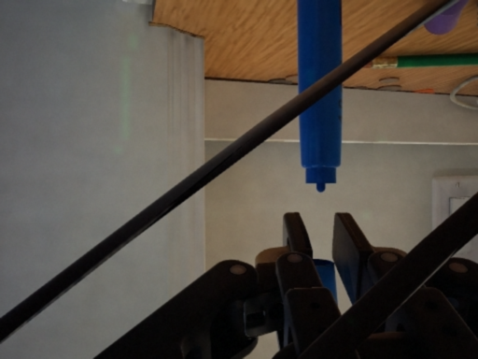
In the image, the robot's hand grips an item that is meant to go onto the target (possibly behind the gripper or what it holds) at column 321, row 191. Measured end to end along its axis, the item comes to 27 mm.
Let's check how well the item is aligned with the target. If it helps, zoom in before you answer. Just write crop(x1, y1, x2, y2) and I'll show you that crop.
crop(240, 170, 370, 300)
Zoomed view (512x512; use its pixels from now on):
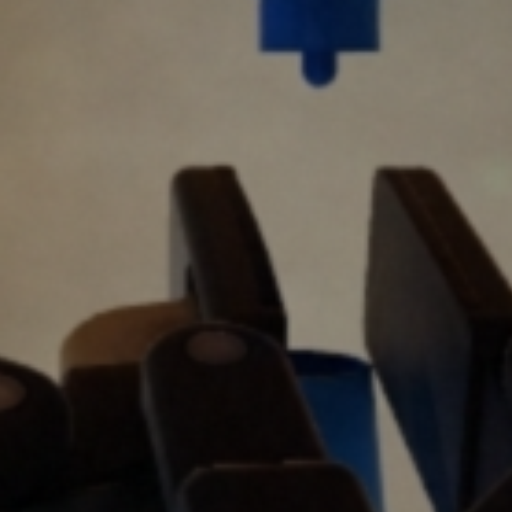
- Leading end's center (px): (303, 362)
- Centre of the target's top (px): (319, 85)
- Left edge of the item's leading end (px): (234, 360)
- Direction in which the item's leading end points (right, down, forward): [-0.01, -1.00, 0.00]
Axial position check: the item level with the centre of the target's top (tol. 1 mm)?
No
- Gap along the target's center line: 29.6 mm
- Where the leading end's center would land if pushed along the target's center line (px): (300, 84)
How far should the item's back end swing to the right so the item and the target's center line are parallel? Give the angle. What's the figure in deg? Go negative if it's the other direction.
0
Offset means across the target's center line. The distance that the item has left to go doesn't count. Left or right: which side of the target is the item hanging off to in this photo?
left
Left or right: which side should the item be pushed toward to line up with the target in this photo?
right
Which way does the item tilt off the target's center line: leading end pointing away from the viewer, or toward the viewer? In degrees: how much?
0°
